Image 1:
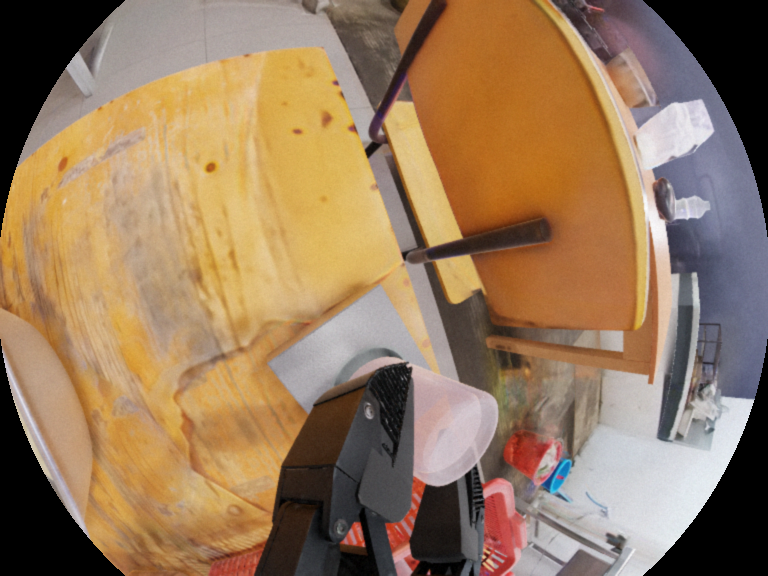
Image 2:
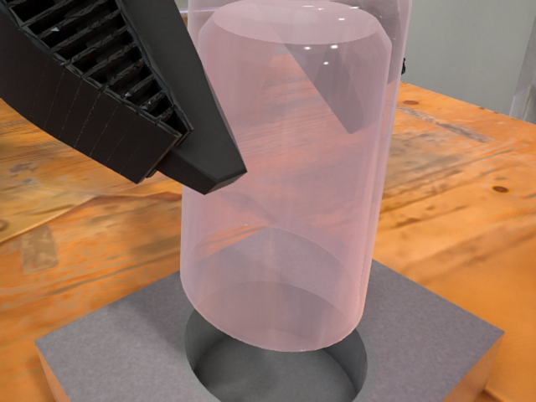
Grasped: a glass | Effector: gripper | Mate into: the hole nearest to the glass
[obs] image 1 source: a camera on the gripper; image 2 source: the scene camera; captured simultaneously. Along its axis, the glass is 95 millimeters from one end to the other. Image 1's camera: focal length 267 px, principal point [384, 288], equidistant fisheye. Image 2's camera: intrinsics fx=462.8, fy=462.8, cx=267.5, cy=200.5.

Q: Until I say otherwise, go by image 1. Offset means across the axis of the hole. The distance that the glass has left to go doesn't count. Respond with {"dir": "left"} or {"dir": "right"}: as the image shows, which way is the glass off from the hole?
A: {"dir": "left"}

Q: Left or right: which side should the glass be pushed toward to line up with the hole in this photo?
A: right

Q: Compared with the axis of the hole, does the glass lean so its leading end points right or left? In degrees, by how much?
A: left, 4°

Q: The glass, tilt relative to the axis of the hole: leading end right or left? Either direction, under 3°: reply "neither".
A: left

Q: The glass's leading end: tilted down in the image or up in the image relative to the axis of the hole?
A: down

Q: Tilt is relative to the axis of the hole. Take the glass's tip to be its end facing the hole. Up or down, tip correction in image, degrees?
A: Up 3°

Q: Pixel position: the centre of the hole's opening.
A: [371, 384]

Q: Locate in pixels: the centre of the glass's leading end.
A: [378, 395]

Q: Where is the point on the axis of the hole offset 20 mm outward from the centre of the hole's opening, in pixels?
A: [381, 391]

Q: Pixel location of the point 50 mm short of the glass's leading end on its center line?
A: [417, 417]

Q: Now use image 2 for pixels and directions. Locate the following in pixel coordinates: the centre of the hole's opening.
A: [273, 340]

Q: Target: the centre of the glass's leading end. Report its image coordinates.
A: [270, 279]

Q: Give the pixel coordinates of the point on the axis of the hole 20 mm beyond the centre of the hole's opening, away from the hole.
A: [273, 296]

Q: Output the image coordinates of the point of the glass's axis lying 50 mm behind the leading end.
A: [281, 145]

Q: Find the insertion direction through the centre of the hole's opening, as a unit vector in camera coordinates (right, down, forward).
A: [0.00, 0.87, 0.49]

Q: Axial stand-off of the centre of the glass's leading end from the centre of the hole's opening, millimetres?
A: 24.1 mm

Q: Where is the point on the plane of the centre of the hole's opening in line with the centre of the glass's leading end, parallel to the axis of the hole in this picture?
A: [270, 331]

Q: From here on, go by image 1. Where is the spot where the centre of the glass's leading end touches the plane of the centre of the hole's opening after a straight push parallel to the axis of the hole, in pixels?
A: [367, 385]
